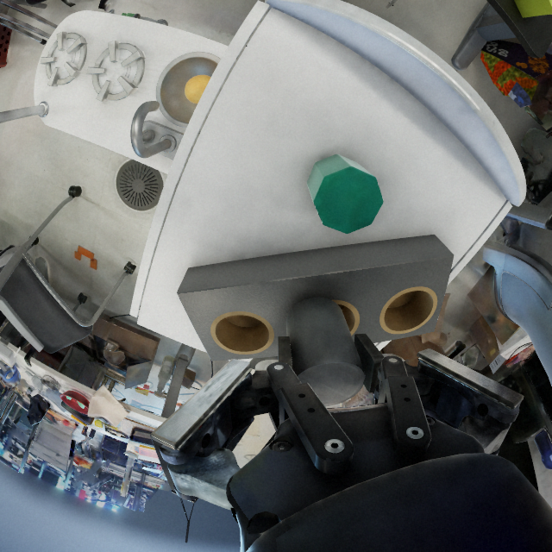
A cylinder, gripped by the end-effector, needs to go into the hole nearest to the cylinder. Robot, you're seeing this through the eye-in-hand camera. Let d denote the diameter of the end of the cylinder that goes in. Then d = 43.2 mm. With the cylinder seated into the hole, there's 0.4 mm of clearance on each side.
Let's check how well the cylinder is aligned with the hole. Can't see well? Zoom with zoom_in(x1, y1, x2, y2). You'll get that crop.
zoom_in(230, 270, 400, 440)
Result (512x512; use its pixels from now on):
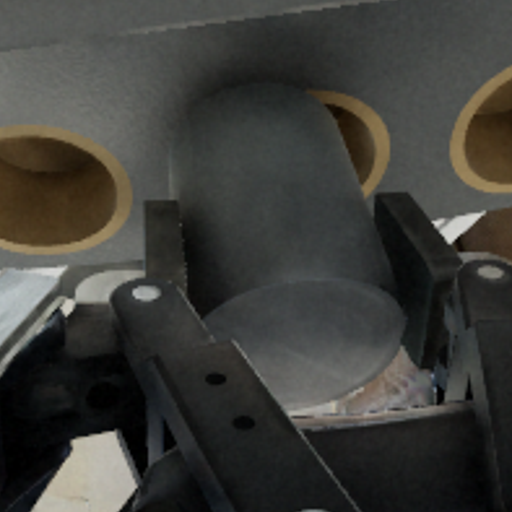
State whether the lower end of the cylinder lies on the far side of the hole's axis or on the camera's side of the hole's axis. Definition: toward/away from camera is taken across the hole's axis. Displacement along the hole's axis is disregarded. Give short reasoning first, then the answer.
Leading end at [254, 153], hole at [293, 166]
Gap along the axis ≈ 4.6 mm
Pushed straight in, it lands at [253, 140]
Its miss has a component of 32.2 px towards the camera
Scale that way ≈ 2.75 px/mm
Offset = 32.2 / 2.75 = 11.7 mm
Answer: Camera's side
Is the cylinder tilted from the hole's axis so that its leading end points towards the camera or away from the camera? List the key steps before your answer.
Leading end at [254, 153]
50 mm back along its center line: [286, 306]
If it were straight, that would be at [277, 323]
The difference has a component of 13.7 px towards the camera
At about 2.67 px/mm, that's 13.7 / 2.67 = 5.1 mm
Its back end leans asin(5.1 / 50) = 6° that way, so its leading end points away from the camera
Answer: Away
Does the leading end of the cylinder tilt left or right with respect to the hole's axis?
Left
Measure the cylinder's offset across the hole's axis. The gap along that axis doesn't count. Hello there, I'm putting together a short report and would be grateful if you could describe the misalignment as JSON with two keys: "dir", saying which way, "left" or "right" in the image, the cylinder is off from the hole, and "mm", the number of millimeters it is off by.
{"dir": "left", "mm": 8.9}
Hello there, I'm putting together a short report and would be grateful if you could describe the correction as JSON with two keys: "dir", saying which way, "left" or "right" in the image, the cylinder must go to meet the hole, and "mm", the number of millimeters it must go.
{"dir": "right", "mm": 8.9}
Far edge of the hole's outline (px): [300, 220]
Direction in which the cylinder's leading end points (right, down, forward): [-0.01, -0.48, 0.88]
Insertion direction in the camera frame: [0.01, -0.58, 0.82]
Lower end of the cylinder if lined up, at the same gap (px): [295, 178]
